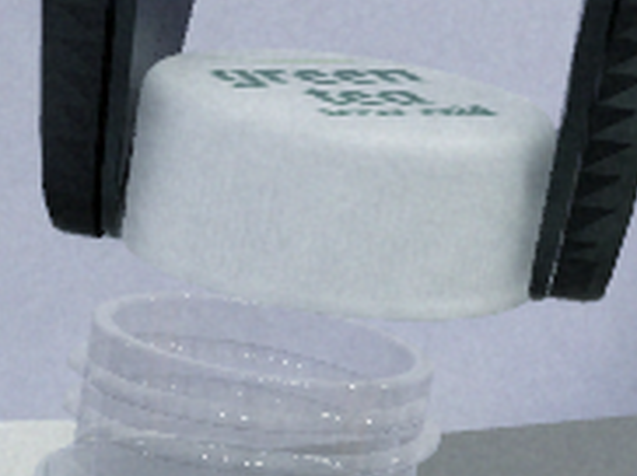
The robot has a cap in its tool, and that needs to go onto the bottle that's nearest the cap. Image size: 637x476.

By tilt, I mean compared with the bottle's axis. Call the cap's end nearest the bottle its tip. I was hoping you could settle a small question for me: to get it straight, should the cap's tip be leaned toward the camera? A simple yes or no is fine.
Yes
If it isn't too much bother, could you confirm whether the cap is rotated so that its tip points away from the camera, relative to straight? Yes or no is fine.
Yes
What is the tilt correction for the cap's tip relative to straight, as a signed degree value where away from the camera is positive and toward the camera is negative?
-4°
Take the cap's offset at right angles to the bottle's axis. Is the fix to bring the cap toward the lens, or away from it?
Toward the lens, 4.7 mm.
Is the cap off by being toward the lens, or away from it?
Away from the lens, 4.7 mm.
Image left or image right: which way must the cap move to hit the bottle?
Image left
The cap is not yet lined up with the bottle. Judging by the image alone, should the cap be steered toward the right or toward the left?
Toward the left
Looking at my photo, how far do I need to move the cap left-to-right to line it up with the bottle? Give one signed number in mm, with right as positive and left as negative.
-3.6 mm
